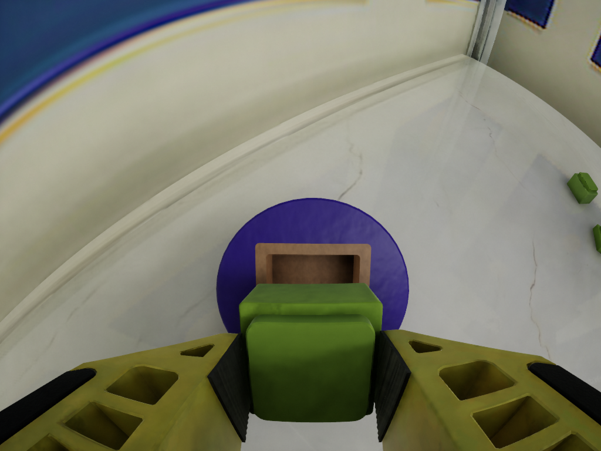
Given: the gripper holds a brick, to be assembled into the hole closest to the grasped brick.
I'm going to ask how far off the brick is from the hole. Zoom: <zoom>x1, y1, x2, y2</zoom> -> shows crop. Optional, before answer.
<zoom>160, 200, 400, 440</zoom>
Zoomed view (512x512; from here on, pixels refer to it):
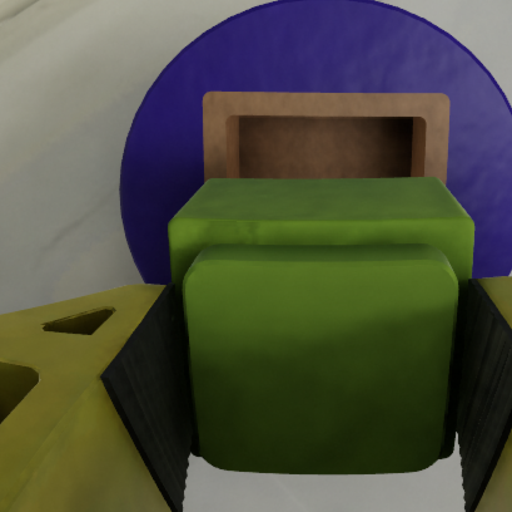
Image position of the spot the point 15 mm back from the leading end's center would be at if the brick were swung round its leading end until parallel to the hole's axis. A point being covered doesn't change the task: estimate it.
(322, 345)
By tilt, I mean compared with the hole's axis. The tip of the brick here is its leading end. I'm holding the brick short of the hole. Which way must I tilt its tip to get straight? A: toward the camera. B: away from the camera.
A
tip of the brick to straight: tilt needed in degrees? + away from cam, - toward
-3°
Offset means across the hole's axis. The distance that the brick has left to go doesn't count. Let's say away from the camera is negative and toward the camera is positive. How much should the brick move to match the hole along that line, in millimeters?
+4.0 mm
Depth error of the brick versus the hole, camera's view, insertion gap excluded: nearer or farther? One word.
farther
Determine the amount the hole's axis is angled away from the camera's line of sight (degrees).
20
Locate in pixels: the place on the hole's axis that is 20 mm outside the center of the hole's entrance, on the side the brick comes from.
(324, 260)
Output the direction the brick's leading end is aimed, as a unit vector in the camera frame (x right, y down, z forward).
[0.05, -0.02, 1.00]
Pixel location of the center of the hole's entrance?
(324, 212)
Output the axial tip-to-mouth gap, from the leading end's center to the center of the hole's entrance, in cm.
2.08
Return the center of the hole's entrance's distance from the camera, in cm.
10.0 cm
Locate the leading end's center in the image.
(323, 288)
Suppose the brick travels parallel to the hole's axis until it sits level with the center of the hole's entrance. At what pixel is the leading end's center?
(324, 234)
